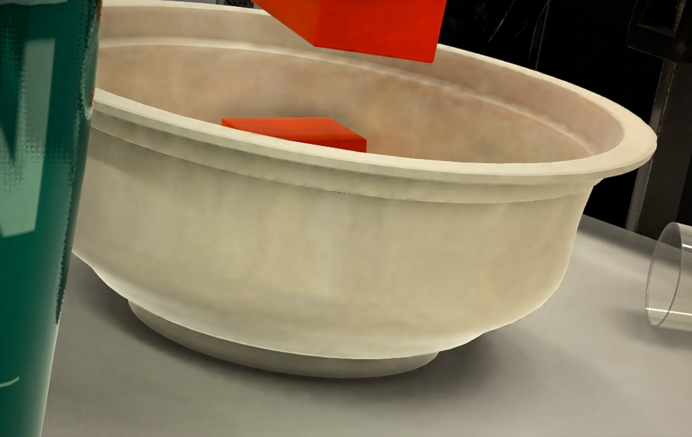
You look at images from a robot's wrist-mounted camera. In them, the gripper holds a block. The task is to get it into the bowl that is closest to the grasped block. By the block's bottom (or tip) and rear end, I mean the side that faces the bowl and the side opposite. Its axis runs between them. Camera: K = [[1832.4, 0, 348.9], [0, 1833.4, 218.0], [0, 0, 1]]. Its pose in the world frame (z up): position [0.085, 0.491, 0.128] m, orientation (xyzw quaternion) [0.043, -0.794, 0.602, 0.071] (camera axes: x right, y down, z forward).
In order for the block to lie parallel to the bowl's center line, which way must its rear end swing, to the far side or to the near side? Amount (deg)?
near side, 1 degree

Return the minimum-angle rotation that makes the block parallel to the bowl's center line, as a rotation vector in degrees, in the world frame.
[-1, 2, 0]

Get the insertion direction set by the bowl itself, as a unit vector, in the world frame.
[0.00, 0.00, -1.00]
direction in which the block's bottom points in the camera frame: [-0.20, 0.95, 0.24]
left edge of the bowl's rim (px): (26,25)
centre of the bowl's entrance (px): (325,75)
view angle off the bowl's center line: 79 degrees

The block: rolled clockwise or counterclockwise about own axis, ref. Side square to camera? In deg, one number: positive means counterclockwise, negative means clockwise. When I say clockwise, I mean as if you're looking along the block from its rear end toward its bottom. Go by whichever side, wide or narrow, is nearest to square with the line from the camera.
+20

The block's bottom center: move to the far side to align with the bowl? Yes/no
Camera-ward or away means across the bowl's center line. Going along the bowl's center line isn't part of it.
no

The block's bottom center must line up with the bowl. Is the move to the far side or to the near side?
near side
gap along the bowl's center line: 8.9 mm
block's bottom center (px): (333,28)

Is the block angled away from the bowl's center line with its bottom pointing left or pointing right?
left
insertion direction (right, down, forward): [-0.16, 0.95, 0.27]
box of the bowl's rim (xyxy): [23, 7, 623, 162]

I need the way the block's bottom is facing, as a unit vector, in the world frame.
[0.04, 0.02, -1.00]
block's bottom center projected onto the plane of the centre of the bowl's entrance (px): (327,65)
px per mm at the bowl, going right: 4.3
